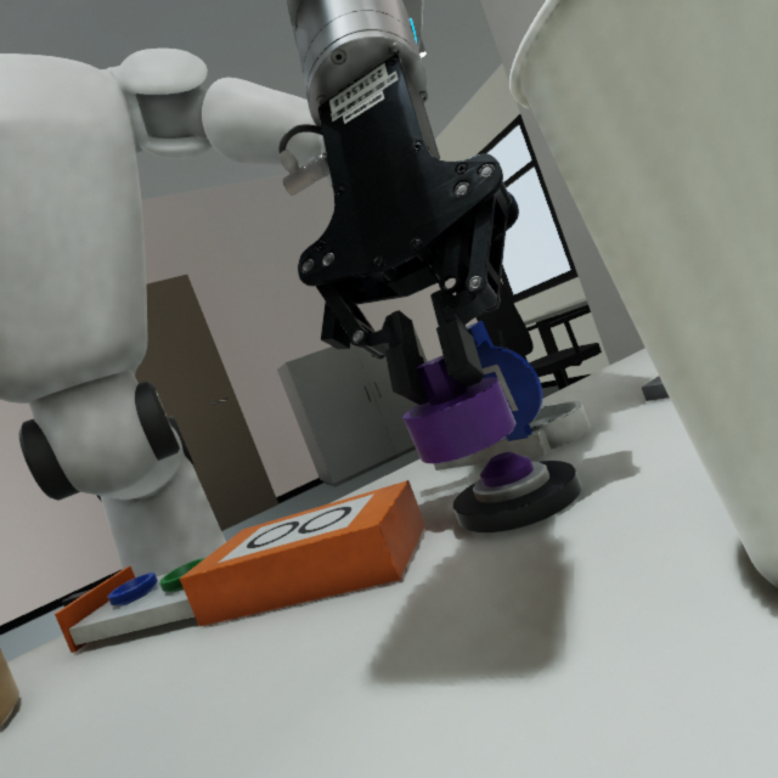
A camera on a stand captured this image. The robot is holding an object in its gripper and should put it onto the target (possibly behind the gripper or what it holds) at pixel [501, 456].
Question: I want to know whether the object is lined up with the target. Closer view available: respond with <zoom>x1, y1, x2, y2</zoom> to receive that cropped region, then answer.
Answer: <zoom>390, 310, 570, 490</zoom>
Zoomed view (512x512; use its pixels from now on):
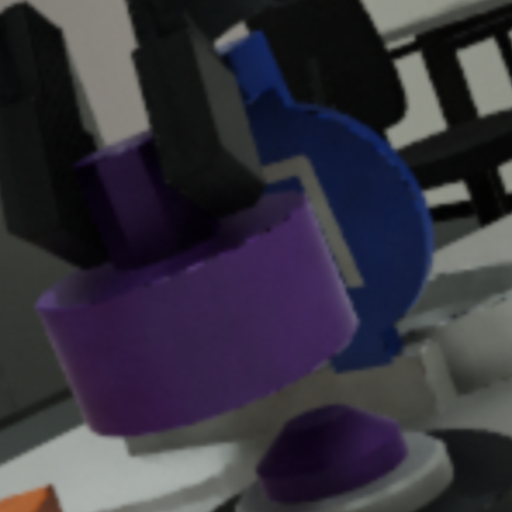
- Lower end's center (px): [220, 372]
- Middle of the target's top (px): [315, 417]
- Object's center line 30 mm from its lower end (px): [133, 164]
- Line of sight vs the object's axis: 75°
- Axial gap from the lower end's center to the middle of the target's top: 10.5 mm
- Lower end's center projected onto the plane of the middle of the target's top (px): [248, 446]
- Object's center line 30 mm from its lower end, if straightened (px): [141, 160]
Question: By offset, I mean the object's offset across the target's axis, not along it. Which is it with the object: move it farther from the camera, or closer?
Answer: Move it farther from the camera, 2.9 mm.
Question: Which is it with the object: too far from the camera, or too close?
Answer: Too close to the camera, 2.9 mm.
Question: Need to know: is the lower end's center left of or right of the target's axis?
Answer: Left
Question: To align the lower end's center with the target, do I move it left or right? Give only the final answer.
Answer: Right
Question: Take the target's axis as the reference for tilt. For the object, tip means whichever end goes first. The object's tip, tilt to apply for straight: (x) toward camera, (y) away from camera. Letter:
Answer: x
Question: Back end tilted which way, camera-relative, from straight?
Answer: Toward the camera.
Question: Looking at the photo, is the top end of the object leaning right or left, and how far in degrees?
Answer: Left, 2°
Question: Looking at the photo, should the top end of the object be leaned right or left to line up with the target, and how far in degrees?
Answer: Right, 2°
